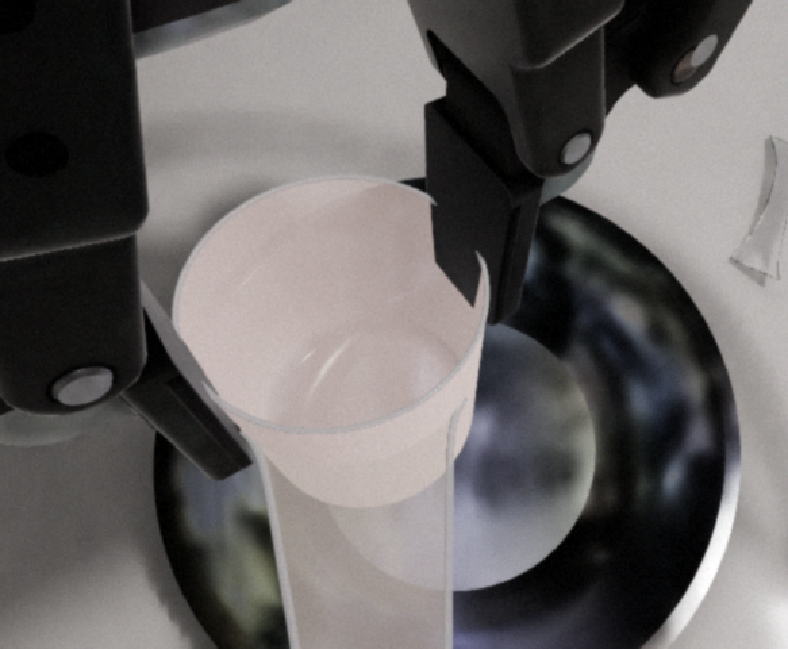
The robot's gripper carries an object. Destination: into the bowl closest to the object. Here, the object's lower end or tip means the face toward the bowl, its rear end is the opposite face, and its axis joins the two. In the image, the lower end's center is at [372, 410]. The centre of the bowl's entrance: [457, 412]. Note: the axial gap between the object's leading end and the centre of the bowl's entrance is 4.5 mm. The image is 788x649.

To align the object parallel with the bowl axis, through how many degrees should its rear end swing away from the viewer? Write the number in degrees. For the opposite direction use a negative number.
-6
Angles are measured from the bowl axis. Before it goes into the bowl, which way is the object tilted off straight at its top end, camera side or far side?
Far side
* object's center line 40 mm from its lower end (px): [343, 314]
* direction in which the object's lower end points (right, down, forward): [-0.08, 0.51, 0.86]
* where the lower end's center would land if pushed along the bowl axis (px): [375, 416]
